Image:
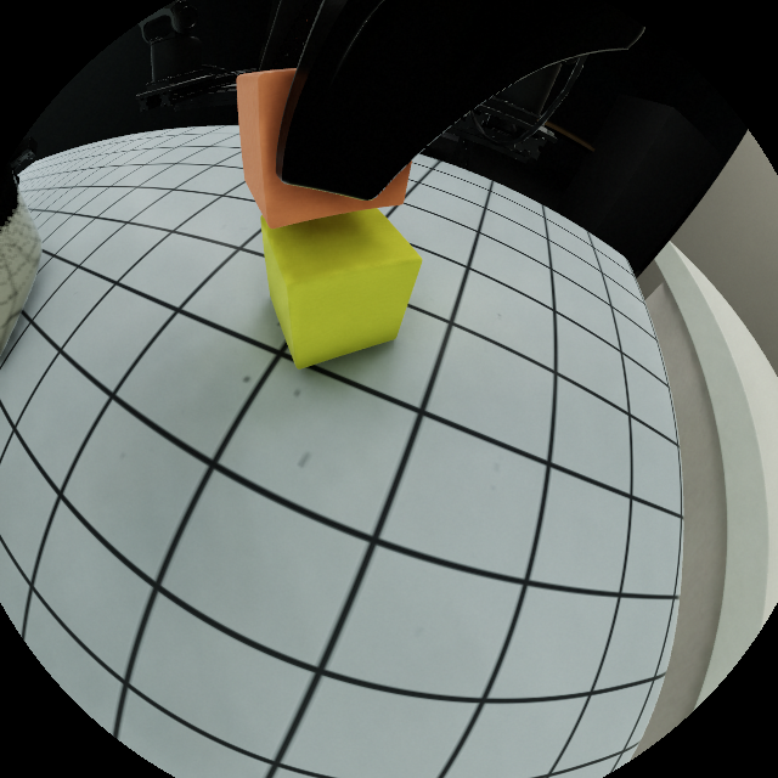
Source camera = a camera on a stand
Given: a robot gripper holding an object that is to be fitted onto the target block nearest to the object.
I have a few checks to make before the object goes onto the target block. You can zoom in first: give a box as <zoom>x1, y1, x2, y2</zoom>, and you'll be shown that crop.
<zoom>120, 20, 490, 390</zoom>
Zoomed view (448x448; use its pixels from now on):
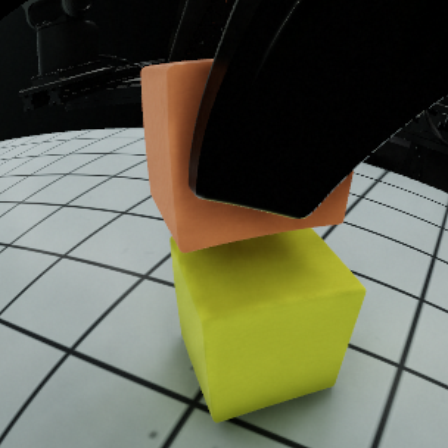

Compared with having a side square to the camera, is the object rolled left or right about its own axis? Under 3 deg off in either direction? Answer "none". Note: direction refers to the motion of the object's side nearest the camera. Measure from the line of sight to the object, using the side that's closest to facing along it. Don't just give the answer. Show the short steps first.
Across its leading end, its midline runs from (162, 221) to (306, 195)
Square to the camera, that would run from (162, 211) to (314, 204)
So it's rolled about 20° right
Answer: right

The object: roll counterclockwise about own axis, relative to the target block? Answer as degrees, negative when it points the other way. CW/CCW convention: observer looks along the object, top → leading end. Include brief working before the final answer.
Across its leading end, its midline runs from (162, 221) to (306, 195)
Matched to the target block, that would run from (162, 219) to (307, 196)
So it's rolled about 3° counterclockwise
Answer: 3

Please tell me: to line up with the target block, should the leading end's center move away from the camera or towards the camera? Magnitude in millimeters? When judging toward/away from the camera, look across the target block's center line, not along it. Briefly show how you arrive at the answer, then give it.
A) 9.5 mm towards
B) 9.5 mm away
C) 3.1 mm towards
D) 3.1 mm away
Leading end at (238, 204), target block at (261, 255)
Gap along the axis ≈ 7.8 mm
Pushed straight on, it lands at (236, 233)
Its miss has a component of 21.1 px away from the camera
Scale that way ≈ 2.22 px/mm
Offset = 21.1 / 2.22 = 9.5 mm
Answer: A

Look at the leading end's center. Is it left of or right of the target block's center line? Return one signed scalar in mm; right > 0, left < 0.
-5.8

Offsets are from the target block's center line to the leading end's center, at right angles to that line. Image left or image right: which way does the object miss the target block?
Image left

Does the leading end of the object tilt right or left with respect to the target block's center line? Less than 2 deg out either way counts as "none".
right

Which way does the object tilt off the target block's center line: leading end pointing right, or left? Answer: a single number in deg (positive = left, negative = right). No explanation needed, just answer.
-2

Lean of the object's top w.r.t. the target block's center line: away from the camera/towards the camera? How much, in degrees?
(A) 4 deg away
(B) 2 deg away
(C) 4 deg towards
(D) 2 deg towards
B

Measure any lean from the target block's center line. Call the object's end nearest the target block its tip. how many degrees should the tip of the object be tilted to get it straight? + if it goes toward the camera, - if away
-2°

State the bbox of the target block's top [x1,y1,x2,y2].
[168, 214, 370, 323]

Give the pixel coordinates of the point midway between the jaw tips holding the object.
(211, 165)

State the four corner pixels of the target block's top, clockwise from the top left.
(168, 234), (302, 214), (370, 290), (202, 323)

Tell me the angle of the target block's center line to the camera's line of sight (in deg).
57 deg
